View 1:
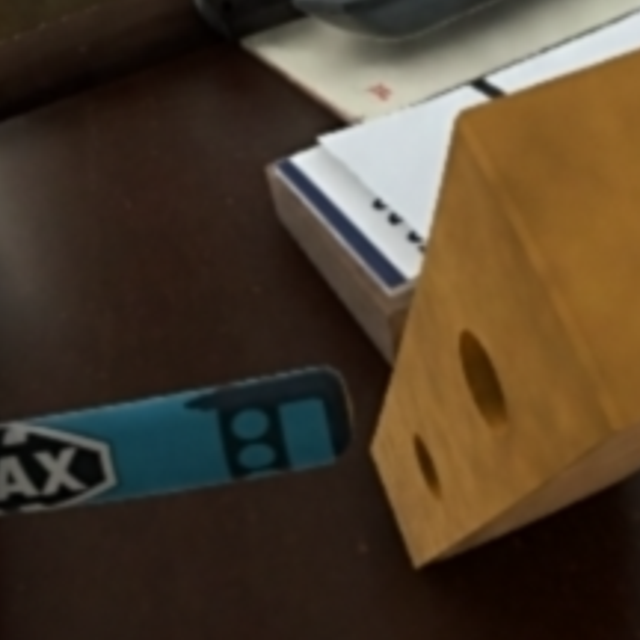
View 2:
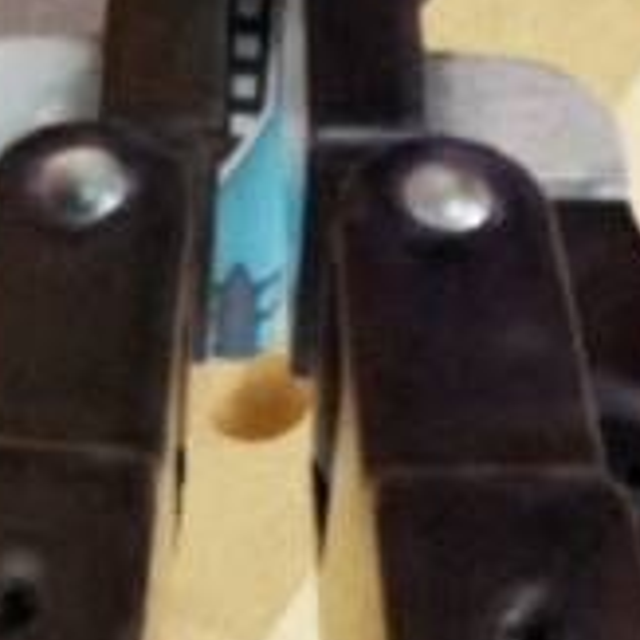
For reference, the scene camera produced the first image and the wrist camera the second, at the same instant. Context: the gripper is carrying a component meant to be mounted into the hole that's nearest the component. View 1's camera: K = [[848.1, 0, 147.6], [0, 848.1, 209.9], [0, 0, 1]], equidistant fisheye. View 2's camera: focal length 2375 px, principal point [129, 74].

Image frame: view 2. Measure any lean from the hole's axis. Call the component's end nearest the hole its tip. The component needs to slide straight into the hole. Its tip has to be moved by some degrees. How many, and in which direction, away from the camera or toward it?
3 degrees, toward the camera.

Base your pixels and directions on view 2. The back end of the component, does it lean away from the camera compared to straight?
No

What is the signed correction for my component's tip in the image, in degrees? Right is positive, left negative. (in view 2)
10°

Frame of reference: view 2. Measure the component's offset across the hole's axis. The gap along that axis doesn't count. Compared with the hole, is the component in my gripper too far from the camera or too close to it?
It's too close to the camera.

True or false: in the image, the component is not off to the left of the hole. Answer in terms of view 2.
False

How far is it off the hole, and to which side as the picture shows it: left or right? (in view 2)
1.0 mm to the left
